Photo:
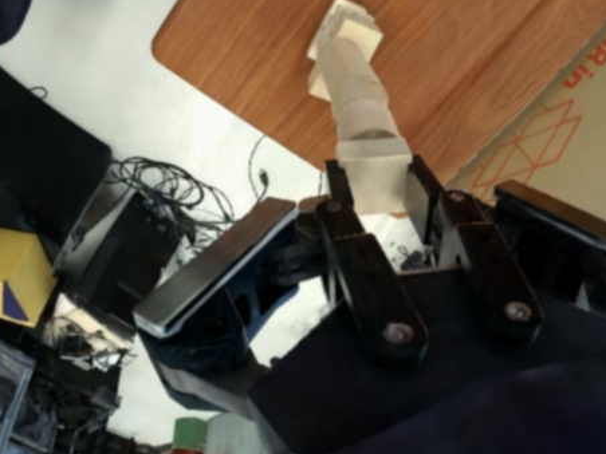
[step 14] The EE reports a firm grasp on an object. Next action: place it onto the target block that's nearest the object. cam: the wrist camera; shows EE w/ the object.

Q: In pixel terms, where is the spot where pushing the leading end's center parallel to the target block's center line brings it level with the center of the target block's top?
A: (368, 163)

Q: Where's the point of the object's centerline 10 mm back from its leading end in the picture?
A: (373, 181)

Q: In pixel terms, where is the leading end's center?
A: (369, 167)

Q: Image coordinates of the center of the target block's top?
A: (373, 157)

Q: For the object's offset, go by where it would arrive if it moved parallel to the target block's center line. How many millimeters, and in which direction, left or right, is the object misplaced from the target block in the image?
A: 2.9 mm, left

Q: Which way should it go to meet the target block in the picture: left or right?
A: Right

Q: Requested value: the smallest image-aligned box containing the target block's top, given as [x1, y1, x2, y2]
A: [341, 128, 404, 183]

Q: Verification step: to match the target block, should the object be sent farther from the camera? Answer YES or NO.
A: NO

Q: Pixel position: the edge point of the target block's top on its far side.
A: (379, 182)

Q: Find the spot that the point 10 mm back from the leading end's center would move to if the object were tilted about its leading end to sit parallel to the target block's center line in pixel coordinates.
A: (372, 181)

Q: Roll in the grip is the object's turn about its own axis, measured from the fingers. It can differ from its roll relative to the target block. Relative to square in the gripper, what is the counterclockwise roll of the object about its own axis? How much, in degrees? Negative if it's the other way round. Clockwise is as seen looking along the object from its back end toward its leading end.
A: 1.4

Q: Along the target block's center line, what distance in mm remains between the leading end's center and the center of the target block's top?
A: 3.4 mm

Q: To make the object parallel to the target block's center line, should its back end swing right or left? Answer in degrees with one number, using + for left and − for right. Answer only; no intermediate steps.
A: 0.8
